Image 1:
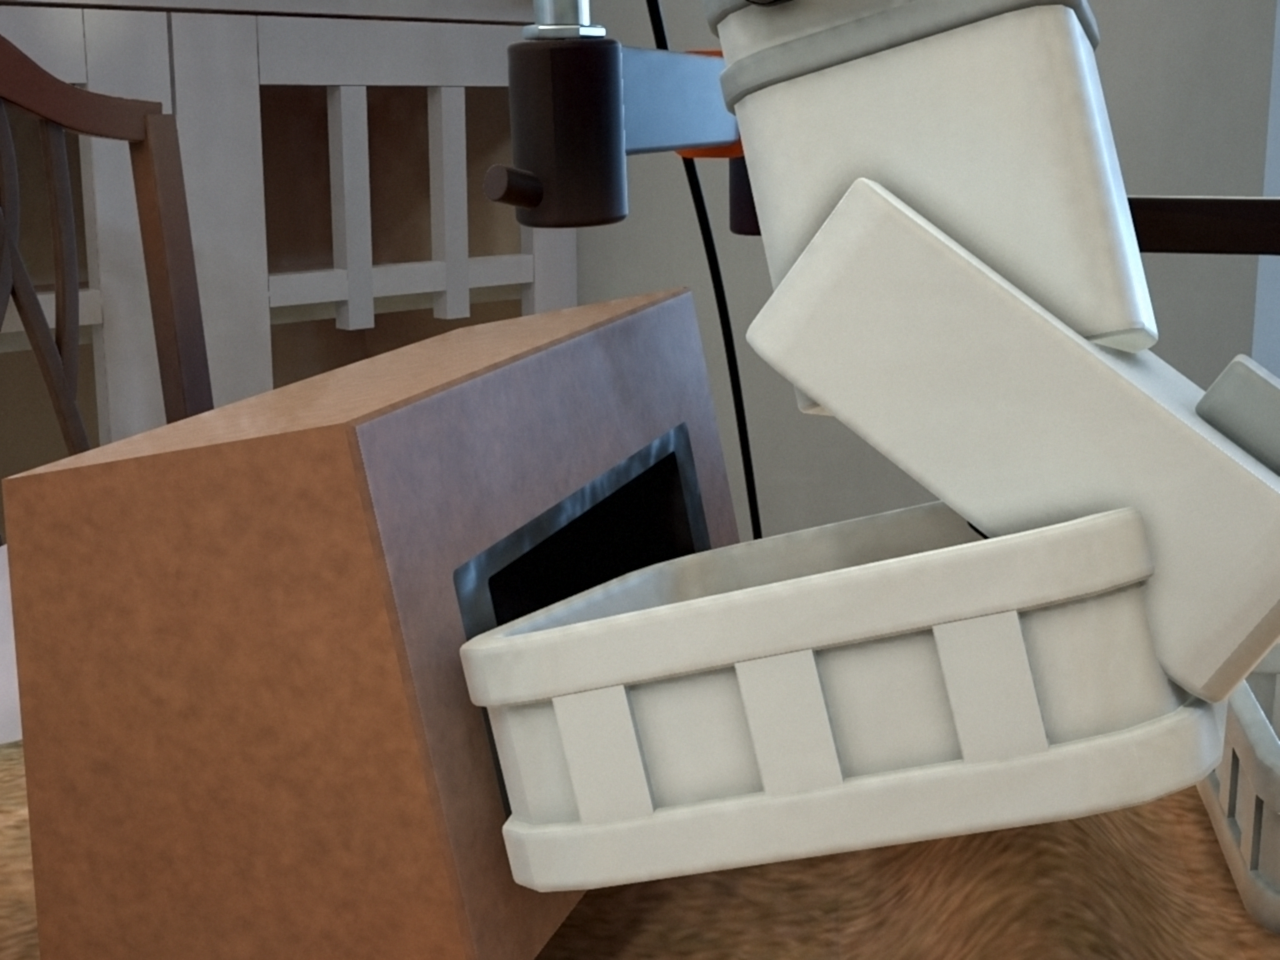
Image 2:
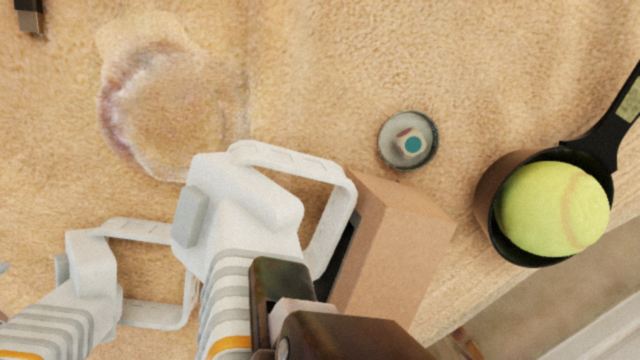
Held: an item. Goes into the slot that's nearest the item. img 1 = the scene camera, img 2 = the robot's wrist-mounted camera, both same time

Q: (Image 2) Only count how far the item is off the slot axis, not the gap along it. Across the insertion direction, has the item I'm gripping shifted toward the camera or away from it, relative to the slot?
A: It has shifted toward the camera.
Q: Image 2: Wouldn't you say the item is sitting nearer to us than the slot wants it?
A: Yes
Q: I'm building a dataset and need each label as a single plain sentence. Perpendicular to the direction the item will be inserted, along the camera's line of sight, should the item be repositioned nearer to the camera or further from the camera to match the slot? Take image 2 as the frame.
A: It should be repositioned further from the camera.
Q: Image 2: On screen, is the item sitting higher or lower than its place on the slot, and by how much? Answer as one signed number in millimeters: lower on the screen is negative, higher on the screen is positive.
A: +29 mm
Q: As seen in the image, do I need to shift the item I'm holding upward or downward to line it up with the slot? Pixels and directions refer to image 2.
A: downward
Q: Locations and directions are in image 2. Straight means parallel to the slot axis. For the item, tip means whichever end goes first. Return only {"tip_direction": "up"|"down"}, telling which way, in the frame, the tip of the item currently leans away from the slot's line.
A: {"tip_direction": "up"}
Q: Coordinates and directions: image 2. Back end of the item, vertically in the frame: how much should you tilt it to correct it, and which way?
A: 2°, up
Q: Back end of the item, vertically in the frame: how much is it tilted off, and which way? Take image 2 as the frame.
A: 2°, down
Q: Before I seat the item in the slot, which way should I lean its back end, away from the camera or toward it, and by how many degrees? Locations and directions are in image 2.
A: Away from the camera, by 4 degrees.
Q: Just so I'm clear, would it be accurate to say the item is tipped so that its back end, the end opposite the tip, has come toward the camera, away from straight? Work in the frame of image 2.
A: Yes
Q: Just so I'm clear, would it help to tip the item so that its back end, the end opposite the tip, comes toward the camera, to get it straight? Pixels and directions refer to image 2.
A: No
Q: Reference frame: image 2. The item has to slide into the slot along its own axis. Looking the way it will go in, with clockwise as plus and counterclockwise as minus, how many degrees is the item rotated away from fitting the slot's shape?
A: +7°
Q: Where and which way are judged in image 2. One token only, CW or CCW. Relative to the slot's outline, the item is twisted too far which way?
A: CW
